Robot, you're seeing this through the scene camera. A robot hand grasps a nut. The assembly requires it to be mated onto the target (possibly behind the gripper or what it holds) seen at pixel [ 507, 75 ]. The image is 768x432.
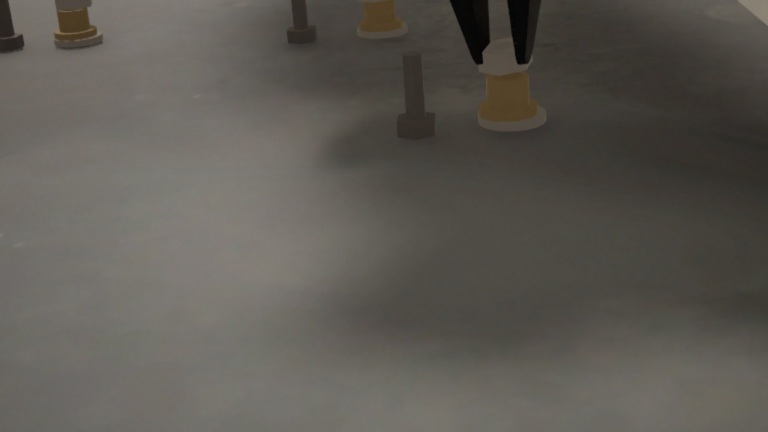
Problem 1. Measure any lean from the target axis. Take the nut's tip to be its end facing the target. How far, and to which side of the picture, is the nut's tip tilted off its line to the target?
5° to the right
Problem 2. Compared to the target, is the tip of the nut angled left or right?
Right.
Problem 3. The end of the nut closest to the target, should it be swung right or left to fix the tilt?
It should be swung left.
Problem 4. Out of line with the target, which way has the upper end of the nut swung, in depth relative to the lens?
Toward the lens
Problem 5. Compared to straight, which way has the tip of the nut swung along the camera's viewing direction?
Away from the camera
